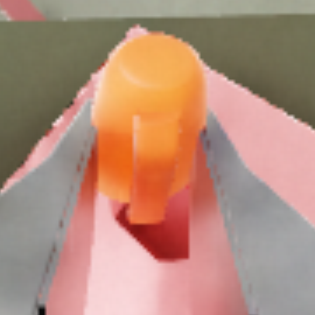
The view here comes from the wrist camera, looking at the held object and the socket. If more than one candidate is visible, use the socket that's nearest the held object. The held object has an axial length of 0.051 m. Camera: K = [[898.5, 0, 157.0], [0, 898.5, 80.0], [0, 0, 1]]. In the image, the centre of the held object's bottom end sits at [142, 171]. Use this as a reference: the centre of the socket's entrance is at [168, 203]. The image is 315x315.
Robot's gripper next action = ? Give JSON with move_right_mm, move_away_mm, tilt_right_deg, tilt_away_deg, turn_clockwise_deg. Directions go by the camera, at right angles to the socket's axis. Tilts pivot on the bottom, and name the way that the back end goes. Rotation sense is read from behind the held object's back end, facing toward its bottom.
{"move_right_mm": 5.3, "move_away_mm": -5.1, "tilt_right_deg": -5, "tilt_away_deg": 2, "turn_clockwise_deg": 0}
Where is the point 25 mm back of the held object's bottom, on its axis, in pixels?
[148, 125]
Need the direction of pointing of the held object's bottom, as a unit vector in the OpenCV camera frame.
[-0.07, 0.43, 0.90]
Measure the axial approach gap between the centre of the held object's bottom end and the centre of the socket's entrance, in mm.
7
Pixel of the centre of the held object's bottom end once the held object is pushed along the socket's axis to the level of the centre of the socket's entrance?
[143, 183]
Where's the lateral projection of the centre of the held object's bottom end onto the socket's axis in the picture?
[168, 192]
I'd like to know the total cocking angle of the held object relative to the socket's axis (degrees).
5
